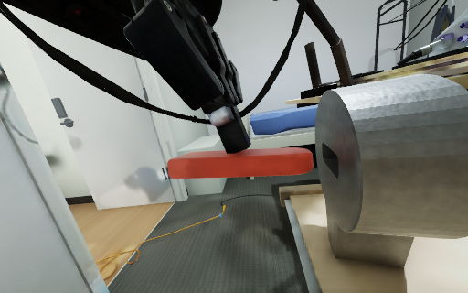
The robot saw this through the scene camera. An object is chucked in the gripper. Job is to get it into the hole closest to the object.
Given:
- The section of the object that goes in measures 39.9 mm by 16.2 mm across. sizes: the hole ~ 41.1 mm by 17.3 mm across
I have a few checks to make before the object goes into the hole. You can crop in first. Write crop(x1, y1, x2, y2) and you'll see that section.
crop(100, 20, 370, 290)
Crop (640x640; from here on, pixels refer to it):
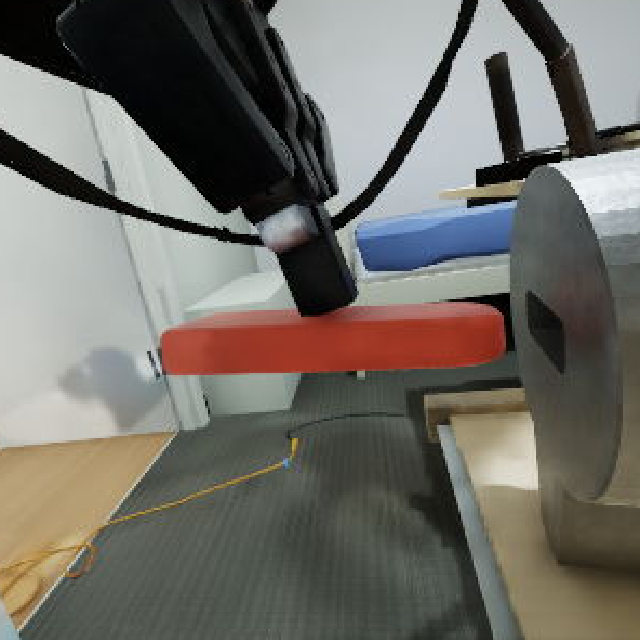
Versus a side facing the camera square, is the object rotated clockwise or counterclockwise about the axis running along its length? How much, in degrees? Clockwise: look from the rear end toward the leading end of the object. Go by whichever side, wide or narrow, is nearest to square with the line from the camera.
clockwise, 12.7°
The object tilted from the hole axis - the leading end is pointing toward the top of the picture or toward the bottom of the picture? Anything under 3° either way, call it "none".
none
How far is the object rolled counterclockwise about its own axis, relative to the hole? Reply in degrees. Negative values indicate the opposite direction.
7.8
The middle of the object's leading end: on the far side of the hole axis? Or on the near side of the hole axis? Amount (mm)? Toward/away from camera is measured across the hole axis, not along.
Hard to tell from this view: probably between 9 mm to the near side and 2 mm to the far side. A closer look or another angle would help.
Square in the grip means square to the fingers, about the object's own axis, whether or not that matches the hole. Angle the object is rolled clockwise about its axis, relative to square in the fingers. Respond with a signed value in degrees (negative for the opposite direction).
-2.2
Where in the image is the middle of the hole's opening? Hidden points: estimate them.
(542, 326)
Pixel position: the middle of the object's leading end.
(502, 329)
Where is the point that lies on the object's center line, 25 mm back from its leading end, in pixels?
(423, 332)
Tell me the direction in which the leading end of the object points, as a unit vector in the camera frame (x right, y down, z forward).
[0.95, -0.07, -0.30]
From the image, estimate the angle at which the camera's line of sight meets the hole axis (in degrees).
76.3°
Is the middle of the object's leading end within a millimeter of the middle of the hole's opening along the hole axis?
no
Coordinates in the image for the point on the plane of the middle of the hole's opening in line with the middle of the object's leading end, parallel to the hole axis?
(546, 326)
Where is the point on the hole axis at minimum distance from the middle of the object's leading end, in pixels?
(500, 329)
